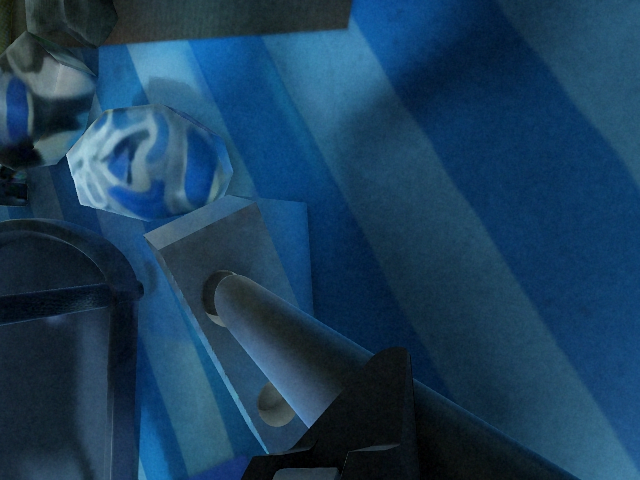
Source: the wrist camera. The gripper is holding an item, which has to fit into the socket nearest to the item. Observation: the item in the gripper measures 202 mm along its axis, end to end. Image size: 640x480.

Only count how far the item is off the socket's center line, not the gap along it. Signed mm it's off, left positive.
-2 mm

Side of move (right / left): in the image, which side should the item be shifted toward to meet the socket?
Left

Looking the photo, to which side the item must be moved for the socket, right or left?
Left

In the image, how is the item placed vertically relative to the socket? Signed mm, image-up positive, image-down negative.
+2 mm

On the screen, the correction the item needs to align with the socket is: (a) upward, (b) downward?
(b) downward

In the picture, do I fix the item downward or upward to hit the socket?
Fix it downward in the picture.

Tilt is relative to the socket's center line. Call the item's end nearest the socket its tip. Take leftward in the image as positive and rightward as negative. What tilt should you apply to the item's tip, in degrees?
7°

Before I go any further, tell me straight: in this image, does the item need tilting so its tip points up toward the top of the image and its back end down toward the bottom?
Yes
